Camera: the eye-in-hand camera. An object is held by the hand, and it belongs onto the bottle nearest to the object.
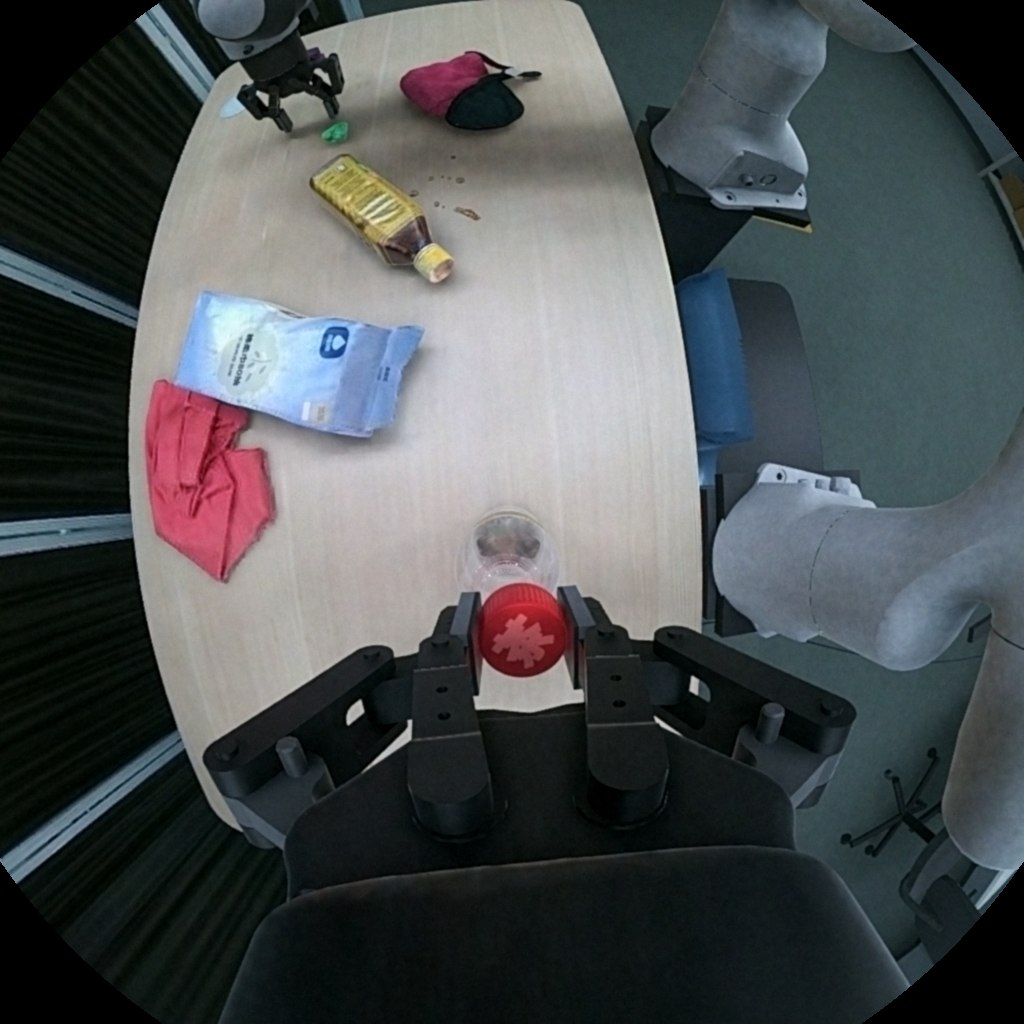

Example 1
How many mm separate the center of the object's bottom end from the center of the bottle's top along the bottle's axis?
Unclear from nearly end-on: about 20 to 39 mm. A look from the side would help.

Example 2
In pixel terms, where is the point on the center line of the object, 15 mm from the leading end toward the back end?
(522, 641)

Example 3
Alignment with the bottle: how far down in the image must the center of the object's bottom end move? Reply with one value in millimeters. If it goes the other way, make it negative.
-0.6

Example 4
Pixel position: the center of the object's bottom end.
(520, 620)

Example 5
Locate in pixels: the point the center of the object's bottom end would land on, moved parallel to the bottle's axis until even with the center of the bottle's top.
(519, 599)

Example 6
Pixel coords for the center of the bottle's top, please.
(506, 598)

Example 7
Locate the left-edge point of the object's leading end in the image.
(479, 620)

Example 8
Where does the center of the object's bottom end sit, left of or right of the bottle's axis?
right

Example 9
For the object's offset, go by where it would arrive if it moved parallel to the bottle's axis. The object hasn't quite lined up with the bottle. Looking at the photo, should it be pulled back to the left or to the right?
It should be pulled back to the left.

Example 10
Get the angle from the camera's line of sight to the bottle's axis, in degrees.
14.8 degrees

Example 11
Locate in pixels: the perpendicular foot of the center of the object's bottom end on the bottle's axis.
(505, 619)

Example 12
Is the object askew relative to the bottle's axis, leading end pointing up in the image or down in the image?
up

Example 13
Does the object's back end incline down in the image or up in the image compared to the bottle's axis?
down

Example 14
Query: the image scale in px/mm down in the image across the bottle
2.3

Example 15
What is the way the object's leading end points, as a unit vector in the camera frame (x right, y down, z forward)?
[-0.02, -0.20, 0.98]
